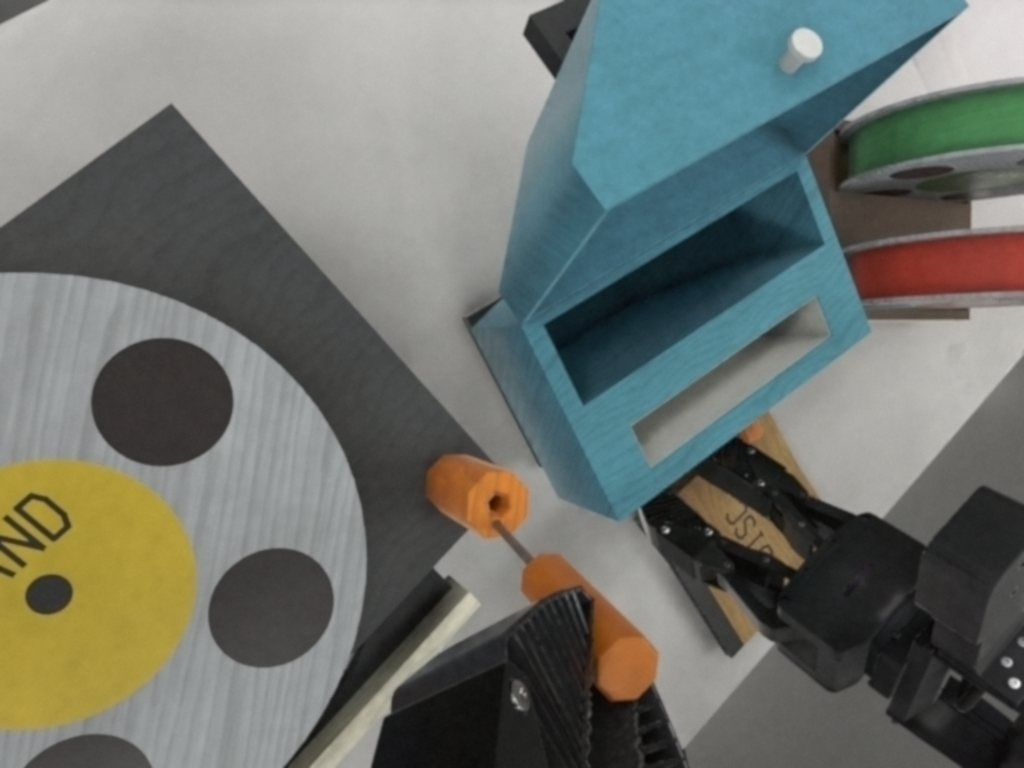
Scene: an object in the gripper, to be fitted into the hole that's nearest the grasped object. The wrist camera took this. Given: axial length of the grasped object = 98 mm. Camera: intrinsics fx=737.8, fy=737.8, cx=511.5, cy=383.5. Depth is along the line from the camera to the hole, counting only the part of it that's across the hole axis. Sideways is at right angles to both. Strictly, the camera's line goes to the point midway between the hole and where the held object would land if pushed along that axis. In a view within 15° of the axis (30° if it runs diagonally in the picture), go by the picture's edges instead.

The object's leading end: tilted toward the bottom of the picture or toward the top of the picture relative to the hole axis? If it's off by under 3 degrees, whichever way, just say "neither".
Up
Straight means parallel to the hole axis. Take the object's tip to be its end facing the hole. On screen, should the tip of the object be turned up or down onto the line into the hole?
down
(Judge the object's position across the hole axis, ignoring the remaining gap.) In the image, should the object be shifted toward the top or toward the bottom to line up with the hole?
Toward the top
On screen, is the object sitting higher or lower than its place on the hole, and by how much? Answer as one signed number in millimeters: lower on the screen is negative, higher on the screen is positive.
-5.8 mm
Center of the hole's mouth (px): [498, 504]
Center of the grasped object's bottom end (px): [495, 523]
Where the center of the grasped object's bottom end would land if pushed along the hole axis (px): [494, 522]
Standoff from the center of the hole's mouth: 1.2 mm
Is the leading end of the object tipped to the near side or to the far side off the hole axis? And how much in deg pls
Far side, 3 degrees
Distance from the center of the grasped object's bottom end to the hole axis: 5.9 mm
